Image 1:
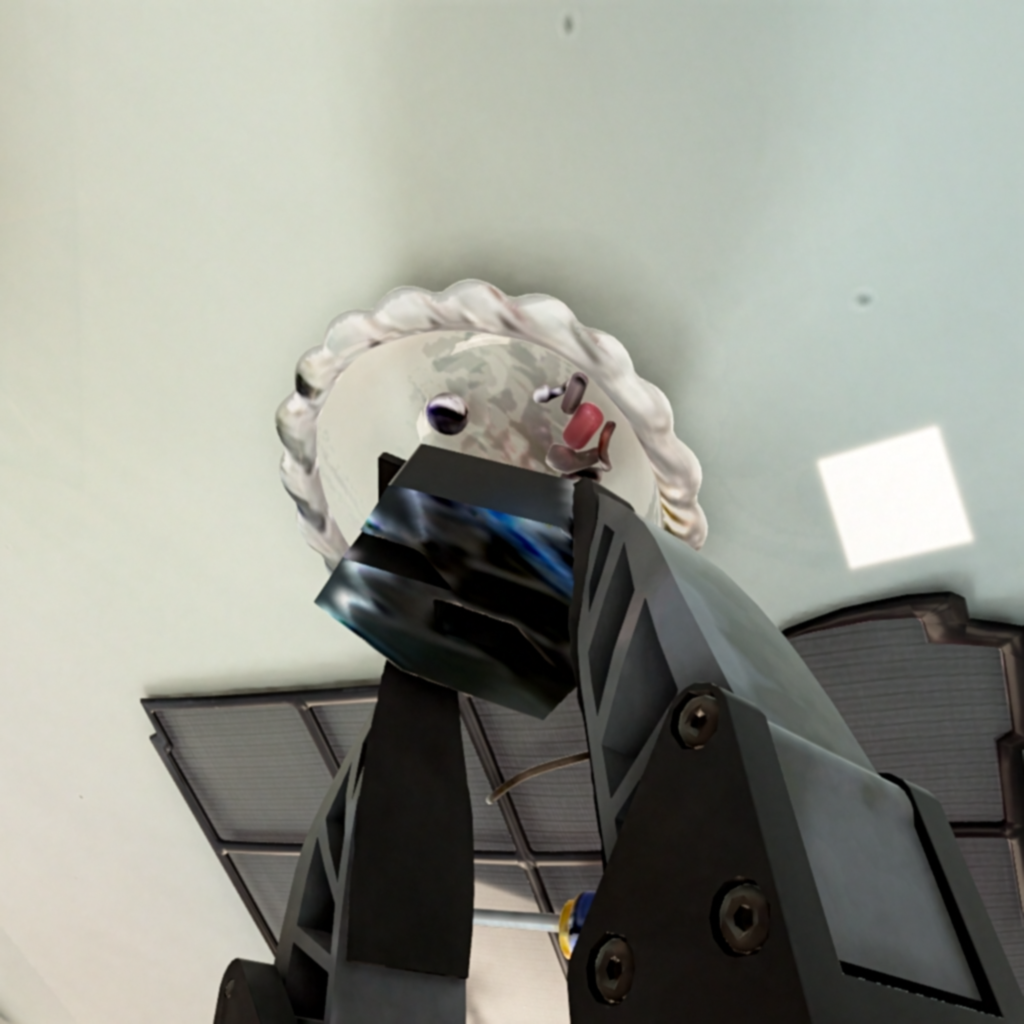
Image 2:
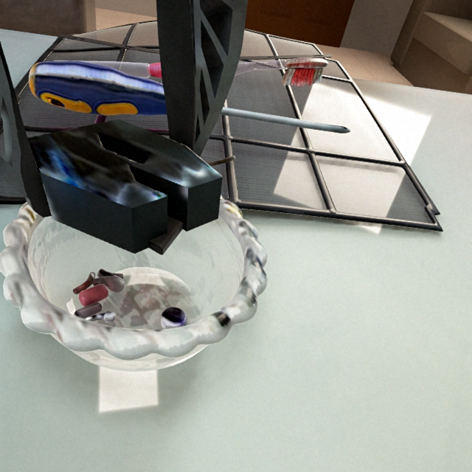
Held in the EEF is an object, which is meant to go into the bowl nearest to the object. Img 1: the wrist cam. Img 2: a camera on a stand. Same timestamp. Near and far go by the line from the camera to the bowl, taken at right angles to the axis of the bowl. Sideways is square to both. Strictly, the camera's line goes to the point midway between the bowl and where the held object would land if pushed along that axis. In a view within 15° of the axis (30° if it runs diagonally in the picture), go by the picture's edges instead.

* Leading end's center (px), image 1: (494, 554)
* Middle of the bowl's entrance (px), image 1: (475, 509)
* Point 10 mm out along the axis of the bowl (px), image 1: (459, 534)
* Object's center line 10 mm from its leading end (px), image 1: (478, 584)
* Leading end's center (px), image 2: (125, 202)
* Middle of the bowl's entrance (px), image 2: (142, 238)
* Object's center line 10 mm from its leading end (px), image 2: (125, 176)
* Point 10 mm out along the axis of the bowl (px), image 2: (143, 216)
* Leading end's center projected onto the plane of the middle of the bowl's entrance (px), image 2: (125, 228)
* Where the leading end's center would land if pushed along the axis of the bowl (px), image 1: (511, 524)
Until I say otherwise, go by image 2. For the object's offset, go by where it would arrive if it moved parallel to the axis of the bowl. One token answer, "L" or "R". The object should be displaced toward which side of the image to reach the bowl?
R
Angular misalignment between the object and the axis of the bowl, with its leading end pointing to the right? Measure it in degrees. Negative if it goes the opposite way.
0.4
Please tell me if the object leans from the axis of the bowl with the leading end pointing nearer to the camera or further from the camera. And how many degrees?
1.2° nearer
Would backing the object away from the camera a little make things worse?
Yes
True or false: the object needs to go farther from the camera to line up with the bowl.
False
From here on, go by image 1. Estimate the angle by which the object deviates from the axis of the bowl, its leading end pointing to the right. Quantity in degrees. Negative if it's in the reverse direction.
-1.2
